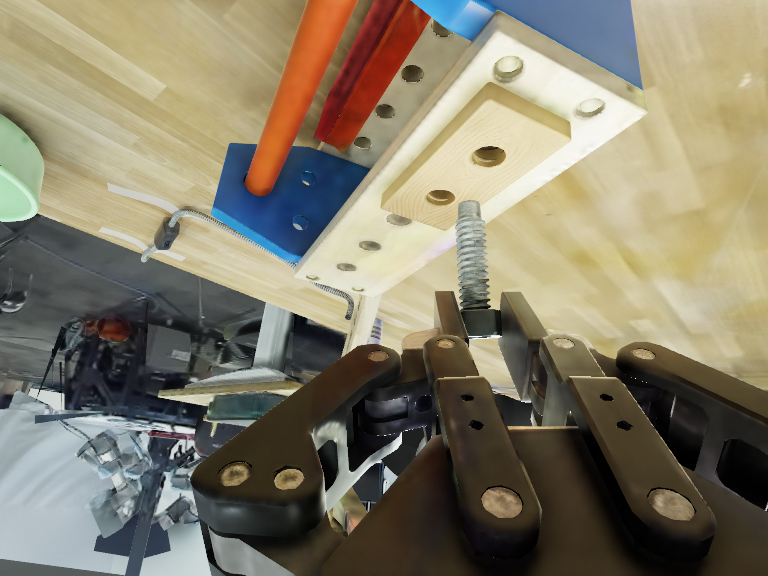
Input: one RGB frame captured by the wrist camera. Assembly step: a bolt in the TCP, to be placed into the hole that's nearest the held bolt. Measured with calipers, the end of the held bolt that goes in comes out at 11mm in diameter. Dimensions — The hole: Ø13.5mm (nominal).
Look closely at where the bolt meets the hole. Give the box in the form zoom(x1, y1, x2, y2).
zoom(300, 60, 580, 340)
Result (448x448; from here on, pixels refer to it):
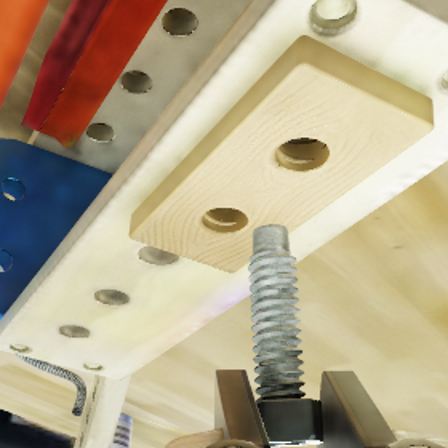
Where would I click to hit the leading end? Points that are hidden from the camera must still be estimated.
[269, 229]
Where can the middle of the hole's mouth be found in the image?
[302, 155]
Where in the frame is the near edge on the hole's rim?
[303, 138]
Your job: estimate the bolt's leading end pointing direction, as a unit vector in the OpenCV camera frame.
[-0.03, -0.98, 0.17]
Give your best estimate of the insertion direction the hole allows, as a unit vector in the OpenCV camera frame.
[0.09, -0.92, 0.37]
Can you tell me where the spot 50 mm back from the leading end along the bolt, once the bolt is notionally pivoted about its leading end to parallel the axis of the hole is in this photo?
[263, 430]
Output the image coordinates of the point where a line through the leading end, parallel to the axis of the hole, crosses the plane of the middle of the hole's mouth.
[272, 142]
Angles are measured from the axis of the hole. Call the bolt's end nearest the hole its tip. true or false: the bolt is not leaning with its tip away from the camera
true
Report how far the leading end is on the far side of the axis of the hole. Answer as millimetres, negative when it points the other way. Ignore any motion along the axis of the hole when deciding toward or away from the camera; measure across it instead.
-5.7
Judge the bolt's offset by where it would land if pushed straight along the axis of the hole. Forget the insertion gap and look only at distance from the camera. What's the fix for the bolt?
Move it away from the camera.
